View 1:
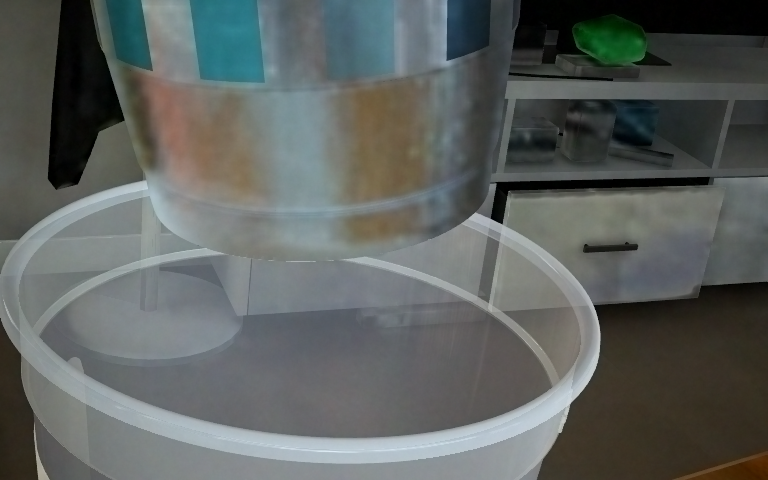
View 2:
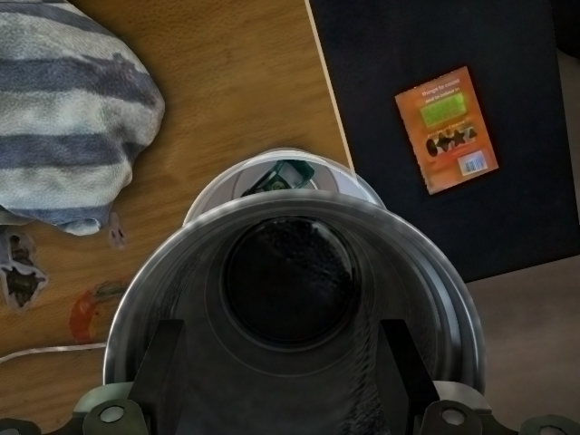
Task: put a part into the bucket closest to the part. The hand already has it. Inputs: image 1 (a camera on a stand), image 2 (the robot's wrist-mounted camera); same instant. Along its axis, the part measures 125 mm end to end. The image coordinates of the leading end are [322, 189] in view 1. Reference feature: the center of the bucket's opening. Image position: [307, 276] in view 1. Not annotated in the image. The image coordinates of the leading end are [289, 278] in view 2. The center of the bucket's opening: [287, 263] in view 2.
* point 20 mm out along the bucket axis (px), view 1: [317, 182]
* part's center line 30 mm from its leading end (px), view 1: [309, 35]
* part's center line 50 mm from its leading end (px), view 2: [292, 304]
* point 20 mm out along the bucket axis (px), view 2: [288, 277]
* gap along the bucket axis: 18.3 mm
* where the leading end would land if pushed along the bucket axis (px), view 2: [289, 265]
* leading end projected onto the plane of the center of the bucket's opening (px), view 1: [313, 275]
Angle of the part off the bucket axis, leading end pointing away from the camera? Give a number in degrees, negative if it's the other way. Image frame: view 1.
1
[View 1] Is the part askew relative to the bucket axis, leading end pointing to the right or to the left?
right
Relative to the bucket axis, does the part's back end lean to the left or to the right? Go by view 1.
left
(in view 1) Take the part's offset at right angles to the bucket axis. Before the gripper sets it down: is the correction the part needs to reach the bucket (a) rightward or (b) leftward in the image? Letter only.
b
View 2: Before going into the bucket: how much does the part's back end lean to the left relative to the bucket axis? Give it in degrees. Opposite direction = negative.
-1
